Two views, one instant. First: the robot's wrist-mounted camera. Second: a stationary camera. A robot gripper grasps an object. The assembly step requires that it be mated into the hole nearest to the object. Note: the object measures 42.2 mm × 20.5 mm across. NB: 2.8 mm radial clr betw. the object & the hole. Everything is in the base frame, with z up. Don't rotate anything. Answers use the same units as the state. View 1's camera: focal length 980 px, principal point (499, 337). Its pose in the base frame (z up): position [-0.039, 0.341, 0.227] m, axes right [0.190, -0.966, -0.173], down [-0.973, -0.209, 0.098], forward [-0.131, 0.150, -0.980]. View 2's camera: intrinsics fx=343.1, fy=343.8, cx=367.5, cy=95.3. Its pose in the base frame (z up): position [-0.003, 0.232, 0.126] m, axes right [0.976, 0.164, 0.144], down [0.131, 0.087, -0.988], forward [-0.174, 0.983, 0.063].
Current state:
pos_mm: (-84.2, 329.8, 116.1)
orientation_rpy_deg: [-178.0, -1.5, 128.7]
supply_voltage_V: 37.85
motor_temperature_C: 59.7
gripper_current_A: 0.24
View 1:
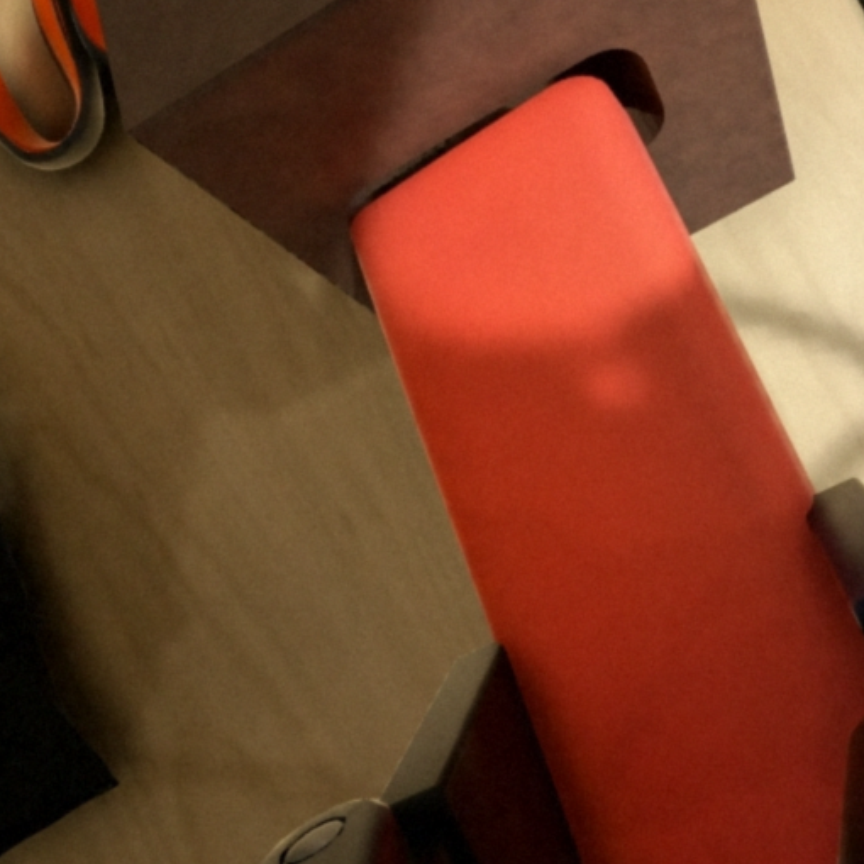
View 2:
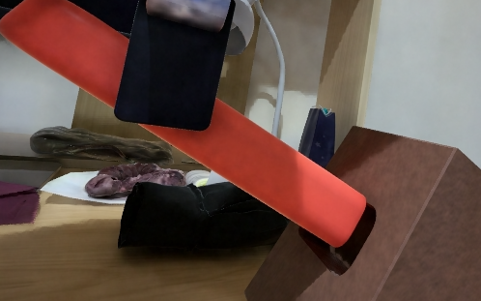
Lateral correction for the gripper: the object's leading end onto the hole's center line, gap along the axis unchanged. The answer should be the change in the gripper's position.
(0.8, -2.9, -2.4)
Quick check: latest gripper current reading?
0.24 A
